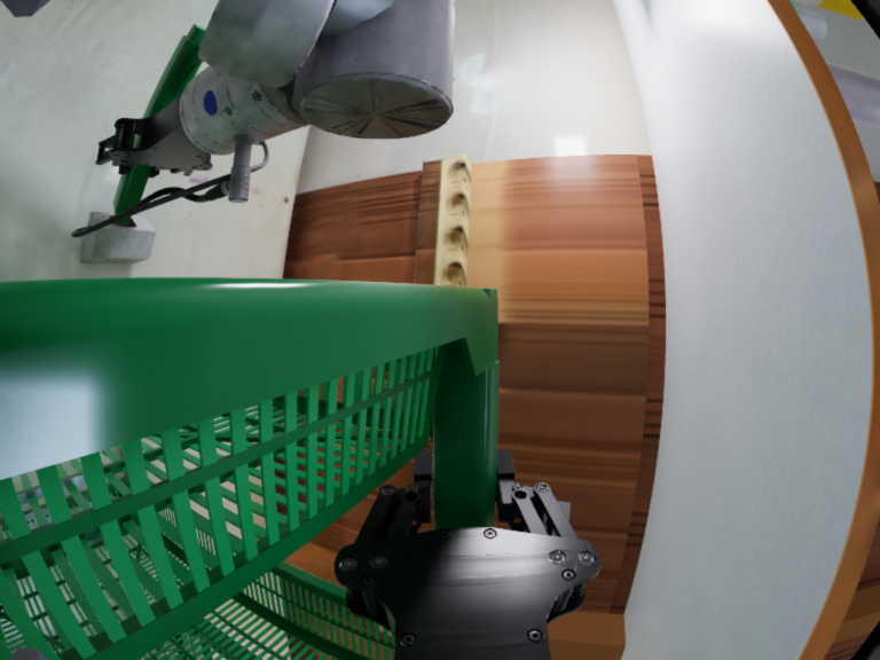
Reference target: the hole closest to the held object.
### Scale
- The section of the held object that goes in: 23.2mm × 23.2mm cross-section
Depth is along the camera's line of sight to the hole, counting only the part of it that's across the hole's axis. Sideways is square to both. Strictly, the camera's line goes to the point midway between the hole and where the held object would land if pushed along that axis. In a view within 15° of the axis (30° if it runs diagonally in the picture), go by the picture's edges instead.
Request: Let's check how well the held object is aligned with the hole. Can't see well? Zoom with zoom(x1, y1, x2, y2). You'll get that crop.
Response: zoom(60, 150, 180, 270)
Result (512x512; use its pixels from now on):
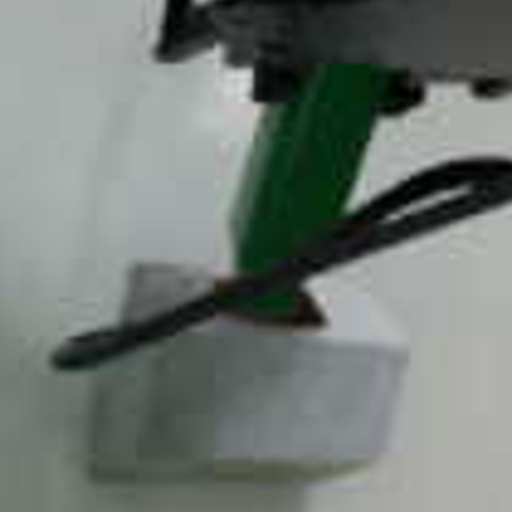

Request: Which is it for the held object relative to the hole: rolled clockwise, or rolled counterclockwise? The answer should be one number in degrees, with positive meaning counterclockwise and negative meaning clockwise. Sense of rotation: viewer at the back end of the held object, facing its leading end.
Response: -2

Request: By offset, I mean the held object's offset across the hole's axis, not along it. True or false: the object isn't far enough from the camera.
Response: True

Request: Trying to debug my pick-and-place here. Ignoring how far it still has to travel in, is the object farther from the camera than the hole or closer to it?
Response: Closer

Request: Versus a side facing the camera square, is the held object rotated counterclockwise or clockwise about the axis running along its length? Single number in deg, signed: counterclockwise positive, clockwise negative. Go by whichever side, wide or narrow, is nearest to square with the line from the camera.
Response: 19

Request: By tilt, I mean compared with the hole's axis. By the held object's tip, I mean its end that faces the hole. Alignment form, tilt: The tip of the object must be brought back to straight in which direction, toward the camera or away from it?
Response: The tip must be brought back 14° toward the camera.

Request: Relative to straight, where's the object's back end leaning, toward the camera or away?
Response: It's leaning toward the camera.
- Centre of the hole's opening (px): (269, 302)
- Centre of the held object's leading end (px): (262, 296)
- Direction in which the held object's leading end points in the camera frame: [-0.64, 0.66, 0.39]
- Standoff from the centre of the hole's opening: 5.2 mm
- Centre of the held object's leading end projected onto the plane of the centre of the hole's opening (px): (256, 317)
